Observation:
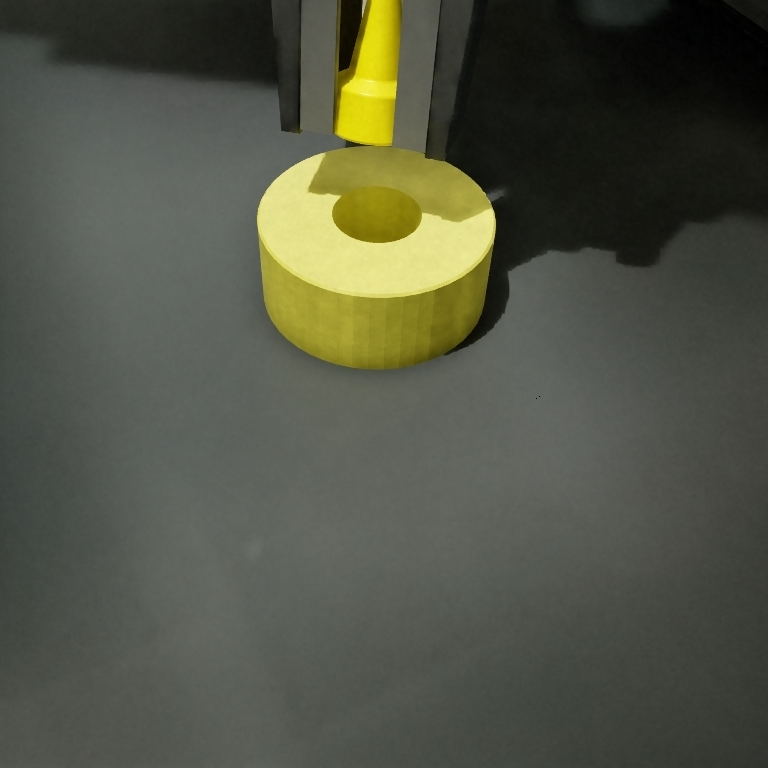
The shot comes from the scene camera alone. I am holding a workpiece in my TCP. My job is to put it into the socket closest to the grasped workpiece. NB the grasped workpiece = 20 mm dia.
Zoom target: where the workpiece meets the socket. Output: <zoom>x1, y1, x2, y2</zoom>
<zoom>210, 0, 620, 410</zoom>
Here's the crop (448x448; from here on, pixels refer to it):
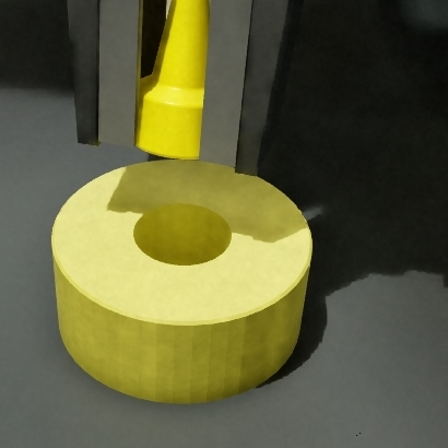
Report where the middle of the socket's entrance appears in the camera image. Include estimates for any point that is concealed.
(182, 233)
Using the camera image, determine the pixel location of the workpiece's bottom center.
(178, 142)
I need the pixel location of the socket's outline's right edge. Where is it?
(231, 235)
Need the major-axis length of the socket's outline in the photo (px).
98 px
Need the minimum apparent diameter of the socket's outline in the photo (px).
62 px
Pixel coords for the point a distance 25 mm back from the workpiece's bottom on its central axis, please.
(189, 17)
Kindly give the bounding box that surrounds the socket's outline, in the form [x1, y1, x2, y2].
[133, 203, 231, 265]
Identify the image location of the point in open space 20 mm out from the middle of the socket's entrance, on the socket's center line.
(185, 153)
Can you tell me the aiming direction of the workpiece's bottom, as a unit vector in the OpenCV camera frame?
[-0.09, 0.82, 0.57]
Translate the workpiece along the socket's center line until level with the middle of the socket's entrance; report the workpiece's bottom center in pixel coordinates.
(176, 208)
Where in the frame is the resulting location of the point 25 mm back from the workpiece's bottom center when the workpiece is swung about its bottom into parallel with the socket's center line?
(181, 28)
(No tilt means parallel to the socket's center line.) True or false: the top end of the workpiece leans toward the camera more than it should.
False
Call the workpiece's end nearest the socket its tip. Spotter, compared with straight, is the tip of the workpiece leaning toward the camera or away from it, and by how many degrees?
Toward the camera, 13.8°
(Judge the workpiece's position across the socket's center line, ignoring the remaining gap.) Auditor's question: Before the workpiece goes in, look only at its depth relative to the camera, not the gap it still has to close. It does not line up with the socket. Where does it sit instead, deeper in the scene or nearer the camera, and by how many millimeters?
Deeper in the scene, 8.8 mm
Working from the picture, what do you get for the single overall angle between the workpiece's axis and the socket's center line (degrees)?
14.2°
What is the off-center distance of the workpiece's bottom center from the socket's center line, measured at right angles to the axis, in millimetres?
8.9 mm
